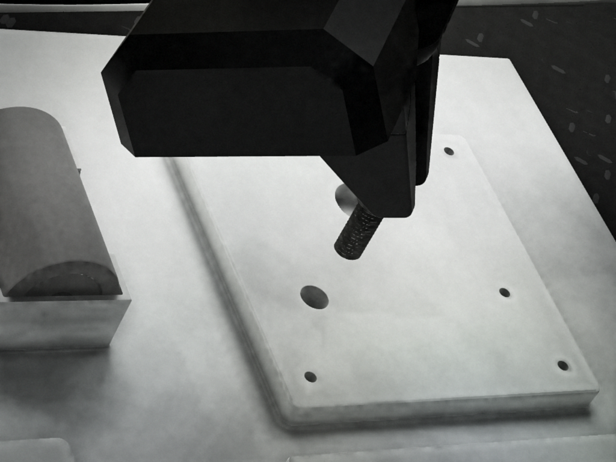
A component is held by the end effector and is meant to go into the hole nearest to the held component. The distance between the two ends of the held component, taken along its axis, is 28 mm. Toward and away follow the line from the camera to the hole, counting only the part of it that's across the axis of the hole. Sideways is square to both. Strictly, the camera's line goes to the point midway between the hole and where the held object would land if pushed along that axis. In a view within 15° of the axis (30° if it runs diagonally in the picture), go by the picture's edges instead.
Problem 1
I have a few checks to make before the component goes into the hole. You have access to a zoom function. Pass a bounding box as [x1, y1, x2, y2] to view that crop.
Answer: [200, 160, 430, 390]
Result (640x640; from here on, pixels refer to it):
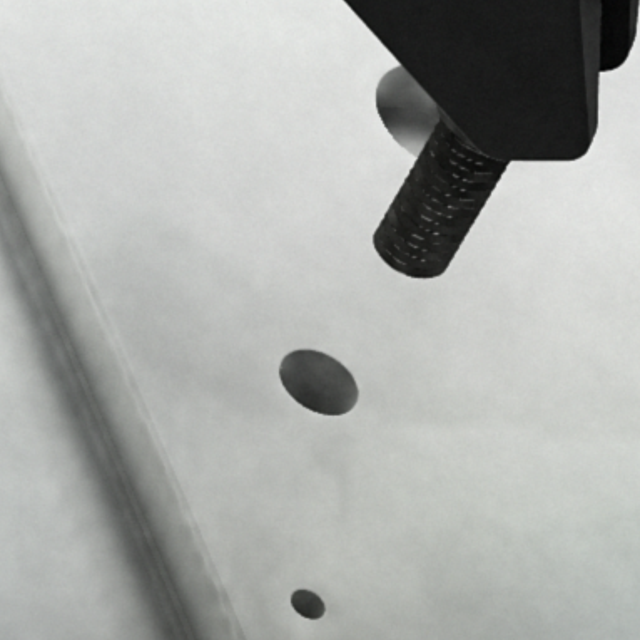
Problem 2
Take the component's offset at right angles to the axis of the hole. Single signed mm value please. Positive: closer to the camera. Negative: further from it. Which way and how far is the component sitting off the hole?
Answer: 11.7
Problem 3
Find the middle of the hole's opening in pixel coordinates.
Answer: (319, 381)
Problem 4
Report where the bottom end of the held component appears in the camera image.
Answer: (409, 251)
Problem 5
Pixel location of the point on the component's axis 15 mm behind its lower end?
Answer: (469, 150)
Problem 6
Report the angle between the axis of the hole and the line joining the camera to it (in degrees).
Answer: 49 degrees
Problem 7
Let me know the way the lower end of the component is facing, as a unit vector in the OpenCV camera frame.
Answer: [-0.38, 0.67, 0.64]
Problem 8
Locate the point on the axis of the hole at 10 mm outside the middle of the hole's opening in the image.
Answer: (356, 320)
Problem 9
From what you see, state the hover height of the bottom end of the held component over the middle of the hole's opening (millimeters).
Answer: 31.3 mm
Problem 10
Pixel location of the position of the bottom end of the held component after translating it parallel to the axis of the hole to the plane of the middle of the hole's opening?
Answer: (289, 450)
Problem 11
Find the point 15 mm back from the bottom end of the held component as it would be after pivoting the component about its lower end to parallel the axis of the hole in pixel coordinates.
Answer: (470, 150)
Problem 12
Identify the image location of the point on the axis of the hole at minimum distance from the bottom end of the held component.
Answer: (438, 183)
